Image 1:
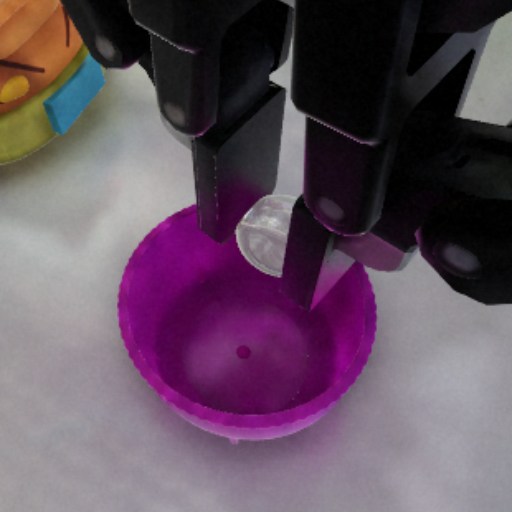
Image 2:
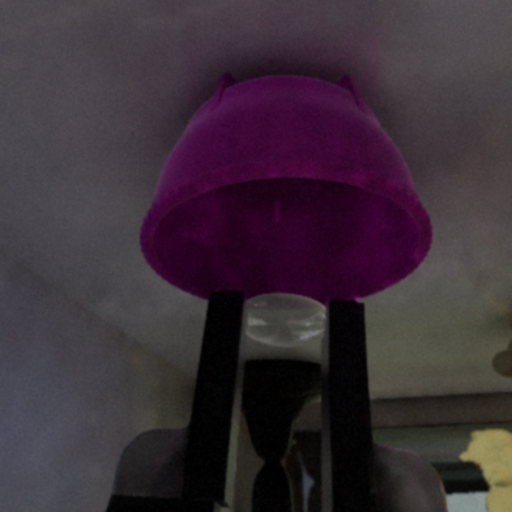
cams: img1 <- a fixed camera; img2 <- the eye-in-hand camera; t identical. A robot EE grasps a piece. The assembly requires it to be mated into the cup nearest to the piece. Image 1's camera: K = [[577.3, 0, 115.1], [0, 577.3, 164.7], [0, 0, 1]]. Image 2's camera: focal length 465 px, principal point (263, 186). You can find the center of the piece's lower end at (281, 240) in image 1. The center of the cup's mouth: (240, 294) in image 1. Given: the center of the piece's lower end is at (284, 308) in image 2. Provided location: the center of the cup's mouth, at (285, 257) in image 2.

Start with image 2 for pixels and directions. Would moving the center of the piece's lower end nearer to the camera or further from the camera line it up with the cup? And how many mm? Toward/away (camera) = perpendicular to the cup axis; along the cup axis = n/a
Nearer, 15.4 mm
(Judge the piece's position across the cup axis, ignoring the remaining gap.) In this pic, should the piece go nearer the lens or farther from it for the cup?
Nearer
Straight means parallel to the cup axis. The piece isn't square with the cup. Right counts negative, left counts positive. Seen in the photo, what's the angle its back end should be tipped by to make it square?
-4°
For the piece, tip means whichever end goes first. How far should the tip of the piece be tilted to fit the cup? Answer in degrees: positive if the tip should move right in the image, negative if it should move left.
-4°
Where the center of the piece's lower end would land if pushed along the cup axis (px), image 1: (280, 251)
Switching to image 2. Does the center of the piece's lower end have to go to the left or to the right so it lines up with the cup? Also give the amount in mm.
Right, 0.5 mm
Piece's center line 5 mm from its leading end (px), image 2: (283, 330)
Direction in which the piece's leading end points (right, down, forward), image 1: [0.15, 0.61, 0.77]
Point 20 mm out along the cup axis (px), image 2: (287, 356)
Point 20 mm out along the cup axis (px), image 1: (237, 247)
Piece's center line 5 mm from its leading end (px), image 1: (282, 228)
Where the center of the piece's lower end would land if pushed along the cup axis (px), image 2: (283, 288)
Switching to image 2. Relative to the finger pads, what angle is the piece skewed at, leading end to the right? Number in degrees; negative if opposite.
0
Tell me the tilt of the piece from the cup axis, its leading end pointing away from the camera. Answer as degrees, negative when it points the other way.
1
